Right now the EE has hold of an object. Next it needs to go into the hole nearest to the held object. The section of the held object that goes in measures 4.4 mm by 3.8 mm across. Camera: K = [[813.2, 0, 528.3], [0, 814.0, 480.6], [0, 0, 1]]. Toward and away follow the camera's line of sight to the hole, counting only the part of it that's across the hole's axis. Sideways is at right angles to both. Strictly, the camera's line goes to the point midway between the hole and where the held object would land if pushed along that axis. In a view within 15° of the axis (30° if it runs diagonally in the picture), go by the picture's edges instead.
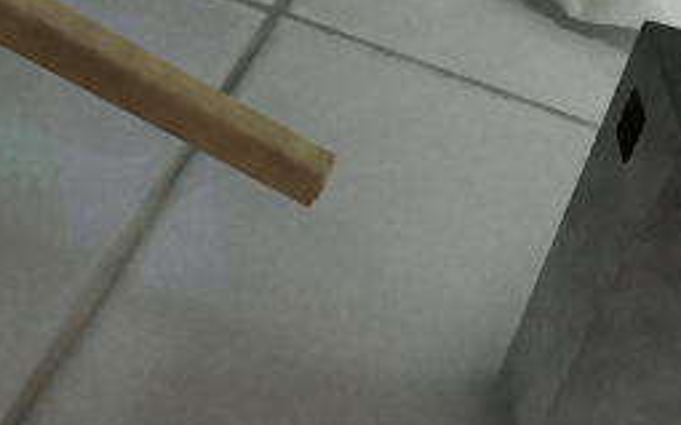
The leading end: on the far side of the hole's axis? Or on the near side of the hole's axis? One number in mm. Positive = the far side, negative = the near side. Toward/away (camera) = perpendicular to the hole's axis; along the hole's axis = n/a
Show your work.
Leading end at [323, 182], hole at [630, 125]
Gap along the axis ≈ 28.6 mm
Pushed straight in, it lands at [628, 234]
Its miss has a component of 20.7 px to the near side
Scale that way ≈ 3.84 px/mm
Offset = 20.7 / 3.84 = 5.4 mm
=> -5.4
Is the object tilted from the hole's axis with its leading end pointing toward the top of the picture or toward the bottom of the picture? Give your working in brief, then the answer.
Leading end at [323, 182]
20 mm back along its center line: [84, 52]
If it were straight, that would be at [60, 136]
The difference has a component of 88.0 px toward the top of the picture
At about 13.9 px/mm, that's 88.0 / 13.9 = 6.3 mm
Its rear end leans asin(6.3 / 20) = 18° that way, so its leading end points toward the bottom of the picture
=> down
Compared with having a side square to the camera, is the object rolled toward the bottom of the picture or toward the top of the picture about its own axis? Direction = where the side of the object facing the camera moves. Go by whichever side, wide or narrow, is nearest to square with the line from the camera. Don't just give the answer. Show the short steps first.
Across its leading end, its midline runs from [316, 200] to [330, 163]
Square to the camera, that would run from [314, 202] to [332, 161]
So it's rolled about 29° toward the bottom of the picture
=> down
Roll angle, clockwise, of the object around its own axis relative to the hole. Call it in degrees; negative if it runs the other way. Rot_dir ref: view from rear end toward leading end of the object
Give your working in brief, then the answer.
Across its leading end, its midline runs from [316, 200] to [330, 163]
Matched to the hole, that would run from [317, 198] to [329, 164]
So it's rolled about 10° counterclockwise
=> -10
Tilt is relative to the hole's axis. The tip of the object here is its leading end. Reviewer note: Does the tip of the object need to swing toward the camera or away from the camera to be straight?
The tip needs to swing 8° away from the camera.
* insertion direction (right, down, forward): [0.95, 0.06, 0.31]
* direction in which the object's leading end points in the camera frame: [0.87, 0.41, 0.28]
